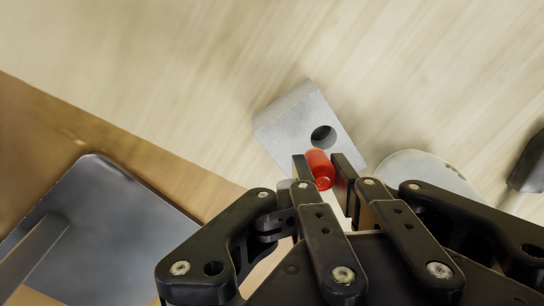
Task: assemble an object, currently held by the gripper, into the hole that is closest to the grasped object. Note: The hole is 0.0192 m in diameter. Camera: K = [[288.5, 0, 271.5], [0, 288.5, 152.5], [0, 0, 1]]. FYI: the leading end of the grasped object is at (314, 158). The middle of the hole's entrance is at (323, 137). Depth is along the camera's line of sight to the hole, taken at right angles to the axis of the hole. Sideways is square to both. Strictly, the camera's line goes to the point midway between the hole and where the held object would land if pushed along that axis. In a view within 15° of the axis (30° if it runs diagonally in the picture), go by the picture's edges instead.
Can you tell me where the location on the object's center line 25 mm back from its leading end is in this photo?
(321, 179)
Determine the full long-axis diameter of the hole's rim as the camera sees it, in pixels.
27 px
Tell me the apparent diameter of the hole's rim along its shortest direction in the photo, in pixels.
24 px
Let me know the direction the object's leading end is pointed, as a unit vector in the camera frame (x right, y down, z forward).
[-0.03, -0.47, 0.88]
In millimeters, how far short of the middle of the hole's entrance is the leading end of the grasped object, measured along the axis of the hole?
23.8 mm
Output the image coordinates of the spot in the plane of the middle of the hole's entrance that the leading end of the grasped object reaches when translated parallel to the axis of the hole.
(307, 143)
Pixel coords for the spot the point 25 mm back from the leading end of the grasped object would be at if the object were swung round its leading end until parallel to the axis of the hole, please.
(323, 178)
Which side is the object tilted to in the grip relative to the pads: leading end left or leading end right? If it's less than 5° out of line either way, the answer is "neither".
neither
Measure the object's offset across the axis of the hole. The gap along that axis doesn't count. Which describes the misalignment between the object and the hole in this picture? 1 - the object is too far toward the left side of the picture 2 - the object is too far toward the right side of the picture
1
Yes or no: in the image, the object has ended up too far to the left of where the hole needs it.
Yes
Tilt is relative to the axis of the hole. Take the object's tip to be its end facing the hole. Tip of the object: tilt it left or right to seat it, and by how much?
Left by 3°
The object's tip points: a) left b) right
b
